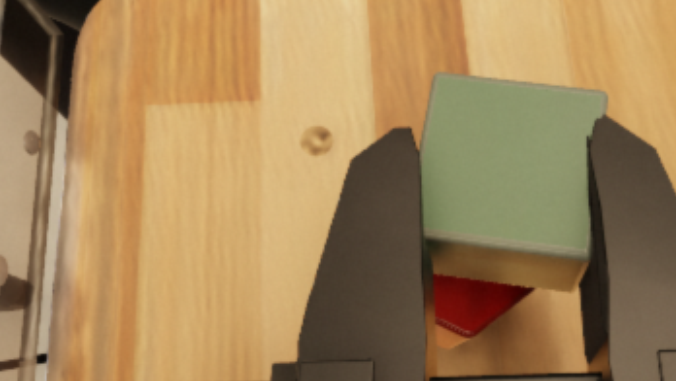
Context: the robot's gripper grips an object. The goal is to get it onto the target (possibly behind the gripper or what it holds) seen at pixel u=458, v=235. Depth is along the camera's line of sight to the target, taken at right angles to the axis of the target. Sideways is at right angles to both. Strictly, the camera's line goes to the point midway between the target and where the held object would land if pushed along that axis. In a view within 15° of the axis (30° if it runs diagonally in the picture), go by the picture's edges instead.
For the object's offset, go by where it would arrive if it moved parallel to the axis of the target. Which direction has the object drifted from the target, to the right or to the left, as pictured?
It has drifted to the right.

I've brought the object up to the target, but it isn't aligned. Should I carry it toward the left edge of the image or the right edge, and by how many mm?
The left edge, 6.2 mm

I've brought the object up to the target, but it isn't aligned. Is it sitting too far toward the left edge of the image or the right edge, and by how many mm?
The right edge, 6.2 mm

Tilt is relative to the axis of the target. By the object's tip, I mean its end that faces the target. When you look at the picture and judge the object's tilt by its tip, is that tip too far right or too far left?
The tip is too far right.

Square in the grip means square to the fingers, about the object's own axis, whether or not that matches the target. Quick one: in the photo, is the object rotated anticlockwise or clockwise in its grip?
It's rotated clockwise in its grip.

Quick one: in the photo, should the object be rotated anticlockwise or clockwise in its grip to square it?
It should be rotated anticlockwise in its grip.

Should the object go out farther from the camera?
No

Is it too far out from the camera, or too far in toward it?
Too far out from the camera, 4.6 mm.

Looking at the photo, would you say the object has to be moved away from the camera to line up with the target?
No
